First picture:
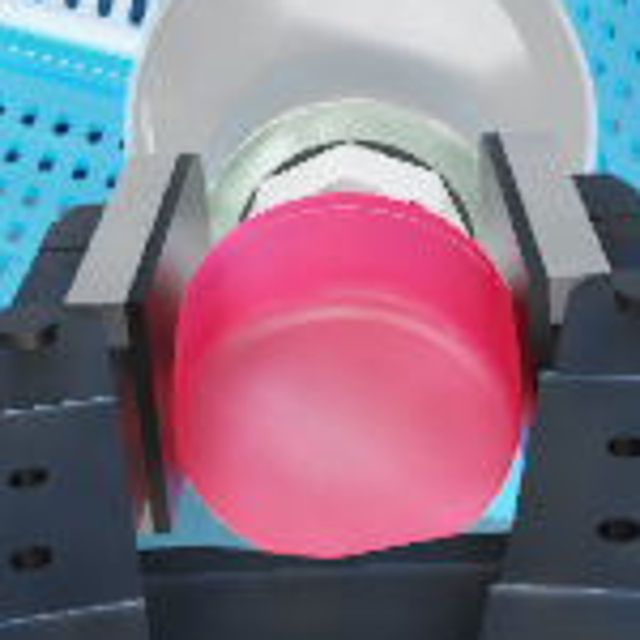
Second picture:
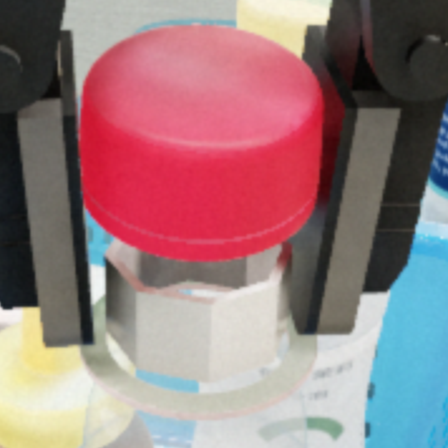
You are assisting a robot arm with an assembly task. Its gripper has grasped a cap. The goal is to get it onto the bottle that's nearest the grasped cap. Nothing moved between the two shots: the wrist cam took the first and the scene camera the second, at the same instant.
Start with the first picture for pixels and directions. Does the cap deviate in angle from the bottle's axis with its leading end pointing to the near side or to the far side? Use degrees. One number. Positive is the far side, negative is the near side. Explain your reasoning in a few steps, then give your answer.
If it were straight, the cap would be seen about 21° from end-on
It's seen about 32° from end-on
Its tail end leans 32 - 21 = 11° to the far side, so its leading end points to the near side
=> -11
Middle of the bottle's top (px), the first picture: [353, 303]
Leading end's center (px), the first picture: [346, 340]
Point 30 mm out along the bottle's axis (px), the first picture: [348, 433]
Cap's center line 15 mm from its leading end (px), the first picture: [346, 435]
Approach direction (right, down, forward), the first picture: [0.05, -0.29, 0.96]
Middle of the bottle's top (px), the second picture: [199, 250]
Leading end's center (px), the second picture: [197, 181]
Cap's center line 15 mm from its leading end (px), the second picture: [202, 84]
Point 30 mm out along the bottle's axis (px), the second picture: [204, 38]
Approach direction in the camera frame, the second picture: [0.00, 0.89, 0.45]
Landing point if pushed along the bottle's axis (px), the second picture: [195, 249]
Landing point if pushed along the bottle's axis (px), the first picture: [348, 301]
